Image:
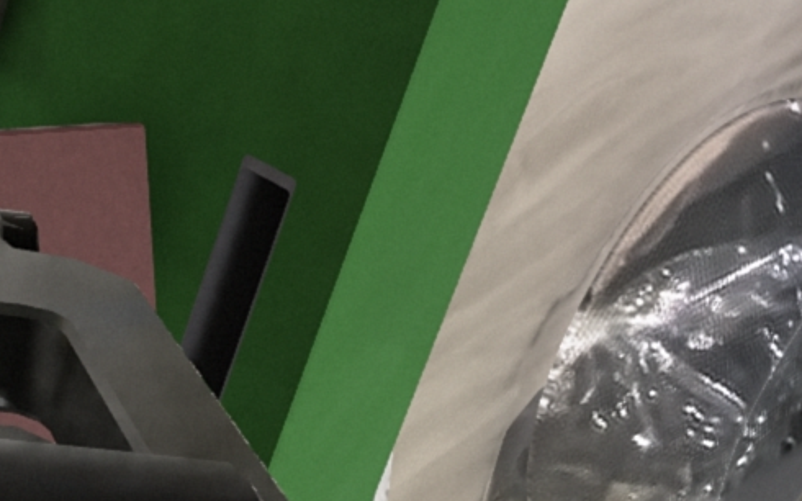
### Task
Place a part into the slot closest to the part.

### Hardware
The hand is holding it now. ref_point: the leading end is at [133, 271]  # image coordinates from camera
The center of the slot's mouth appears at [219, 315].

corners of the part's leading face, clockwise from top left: [101, 122], [147, 121], [164, 421], [118, 416]
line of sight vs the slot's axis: 36.5 deg
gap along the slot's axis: 0.0158 m
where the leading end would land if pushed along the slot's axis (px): [209, 256]
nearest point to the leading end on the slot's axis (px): [143, 333]

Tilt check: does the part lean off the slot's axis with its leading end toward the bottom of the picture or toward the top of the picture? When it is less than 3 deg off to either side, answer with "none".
none

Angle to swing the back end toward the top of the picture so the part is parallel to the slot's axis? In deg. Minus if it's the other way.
+0.1

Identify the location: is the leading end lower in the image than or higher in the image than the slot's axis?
higher

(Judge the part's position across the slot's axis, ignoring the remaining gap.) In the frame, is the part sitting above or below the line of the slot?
Above

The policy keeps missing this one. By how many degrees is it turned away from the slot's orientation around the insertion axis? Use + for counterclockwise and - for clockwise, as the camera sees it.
25.2°

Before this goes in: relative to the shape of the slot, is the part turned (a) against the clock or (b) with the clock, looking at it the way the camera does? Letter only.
a
